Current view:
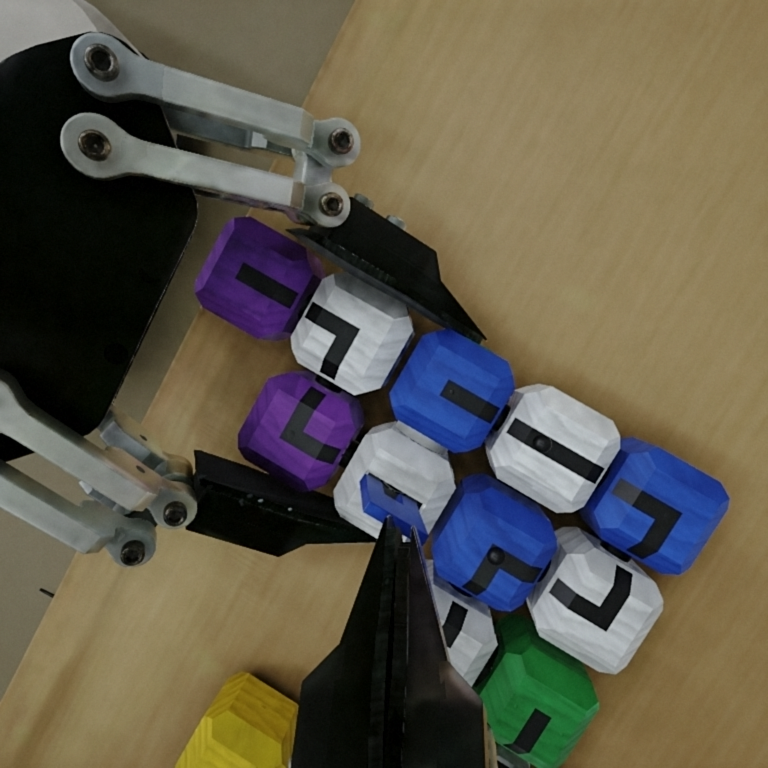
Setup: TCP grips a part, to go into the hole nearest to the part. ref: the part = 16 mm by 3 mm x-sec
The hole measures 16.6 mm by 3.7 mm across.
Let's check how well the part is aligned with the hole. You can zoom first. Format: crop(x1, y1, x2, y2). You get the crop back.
crop(330, 440, 440, 550)
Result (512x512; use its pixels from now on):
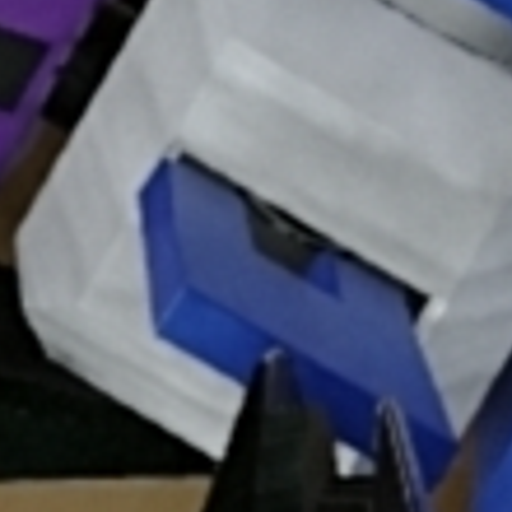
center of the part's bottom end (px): [265, 228]
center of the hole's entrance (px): [289, 252]
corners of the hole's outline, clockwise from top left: [181, 150], [432, 298], [398, 355], [148, 207]
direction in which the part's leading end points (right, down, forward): [-0.08, -0.15, 0.98]
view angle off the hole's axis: 15 deg
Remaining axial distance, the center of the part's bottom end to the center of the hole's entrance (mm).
Unclear from nearly end-on: about 0 to 8 mm. A look from the side would settle it.
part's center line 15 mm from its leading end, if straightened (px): [238, 300]
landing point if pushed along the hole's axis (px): [272, 209]
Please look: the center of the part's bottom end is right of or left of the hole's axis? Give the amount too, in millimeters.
1.0 mm left
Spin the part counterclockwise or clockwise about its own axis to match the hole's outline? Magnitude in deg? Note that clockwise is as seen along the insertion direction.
3 deg counterclockwise
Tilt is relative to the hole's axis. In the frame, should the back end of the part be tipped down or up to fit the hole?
up
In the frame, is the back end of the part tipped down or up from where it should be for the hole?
down
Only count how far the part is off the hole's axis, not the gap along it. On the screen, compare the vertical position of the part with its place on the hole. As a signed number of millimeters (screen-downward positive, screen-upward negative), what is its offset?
-2.5 mm
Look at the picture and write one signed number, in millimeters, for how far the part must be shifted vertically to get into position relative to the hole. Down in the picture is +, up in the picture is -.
+2.5 mm
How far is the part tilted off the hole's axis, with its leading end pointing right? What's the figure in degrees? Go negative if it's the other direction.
-10
